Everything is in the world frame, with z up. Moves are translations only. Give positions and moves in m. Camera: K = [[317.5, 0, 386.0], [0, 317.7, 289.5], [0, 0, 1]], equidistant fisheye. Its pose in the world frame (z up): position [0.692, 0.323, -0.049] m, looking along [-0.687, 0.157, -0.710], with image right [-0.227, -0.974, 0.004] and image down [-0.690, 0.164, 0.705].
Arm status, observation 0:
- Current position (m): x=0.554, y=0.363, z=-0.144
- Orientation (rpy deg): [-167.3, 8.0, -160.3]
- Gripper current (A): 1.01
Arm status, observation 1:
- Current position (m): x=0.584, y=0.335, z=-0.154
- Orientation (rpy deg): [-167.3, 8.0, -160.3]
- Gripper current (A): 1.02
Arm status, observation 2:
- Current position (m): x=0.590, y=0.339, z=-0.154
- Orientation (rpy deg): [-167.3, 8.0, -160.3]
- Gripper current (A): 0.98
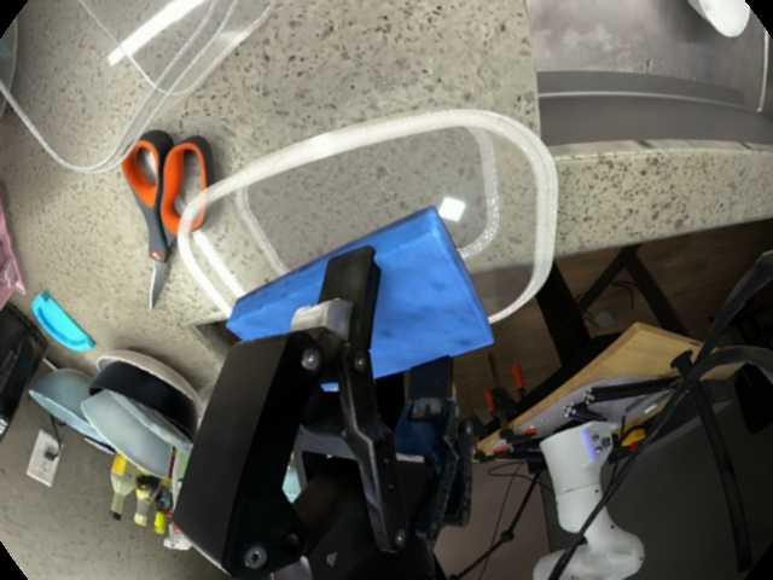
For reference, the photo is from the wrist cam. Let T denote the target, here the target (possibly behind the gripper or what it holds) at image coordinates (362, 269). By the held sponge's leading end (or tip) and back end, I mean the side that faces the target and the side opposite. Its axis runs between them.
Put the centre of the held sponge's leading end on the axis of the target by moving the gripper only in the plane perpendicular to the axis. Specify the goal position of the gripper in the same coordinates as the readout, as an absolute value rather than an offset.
x=0.603, y=0.335, z=-0.154
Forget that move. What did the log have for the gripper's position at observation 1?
x=0.584, y=0.335, z=-0.154
